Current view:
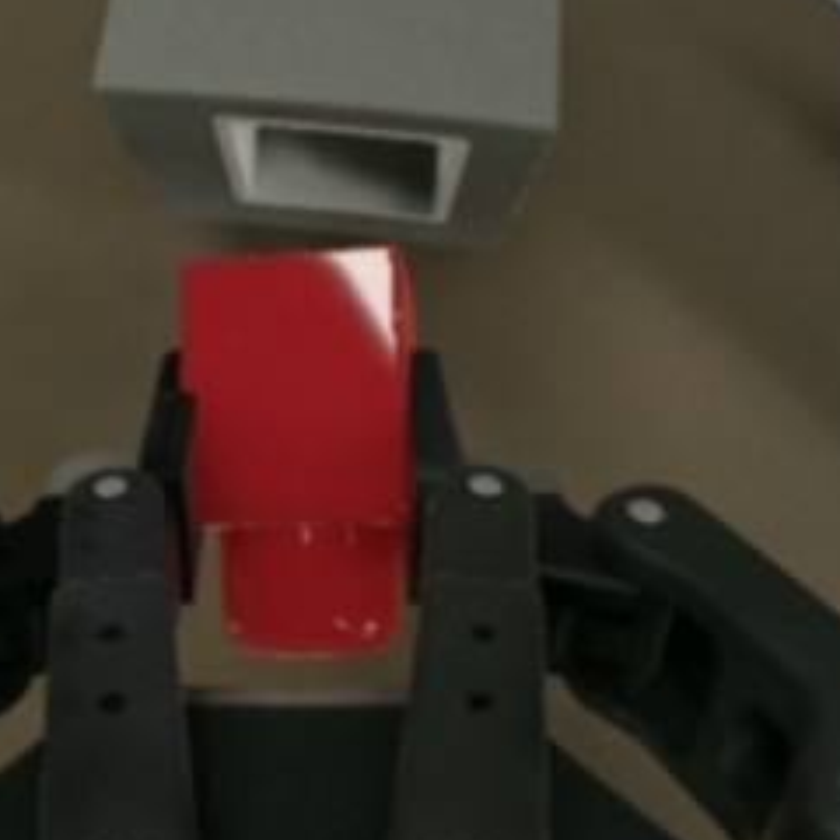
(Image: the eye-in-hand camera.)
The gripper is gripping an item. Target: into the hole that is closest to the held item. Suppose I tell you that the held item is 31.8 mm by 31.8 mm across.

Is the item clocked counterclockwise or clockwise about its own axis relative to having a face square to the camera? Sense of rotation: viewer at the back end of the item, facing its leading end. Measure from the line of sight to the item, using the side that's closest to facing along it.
counterclockwise

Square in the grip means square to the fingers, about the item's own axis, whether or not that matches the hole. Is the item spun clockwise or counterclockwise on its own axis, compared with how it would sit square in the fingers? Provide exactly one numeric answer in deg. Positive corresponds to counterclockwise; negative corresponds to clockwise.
+9

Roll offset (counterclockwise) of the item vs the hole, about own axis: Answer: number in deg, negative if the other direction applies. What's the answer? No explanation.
+8

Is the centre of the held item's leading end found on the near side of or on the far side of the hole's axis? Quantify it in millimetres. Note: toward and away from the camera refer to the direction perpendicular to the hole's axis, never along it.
far side, 2.0 mm
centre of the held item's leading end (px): (305, 282)
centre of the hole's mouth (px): (340, 173)
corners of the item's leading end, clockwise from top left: (179, 260), (399, 244), (413, 302), (231, 313)
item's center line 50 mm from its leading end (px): (311, 606)
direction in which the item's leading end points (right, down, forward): [0.00, -0.99, 0.16]
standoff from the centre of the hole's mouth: 18.1 mm
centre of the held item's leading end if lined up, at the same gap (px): (329, 282)
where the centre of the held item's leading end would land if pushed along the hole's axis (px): (318, 175)
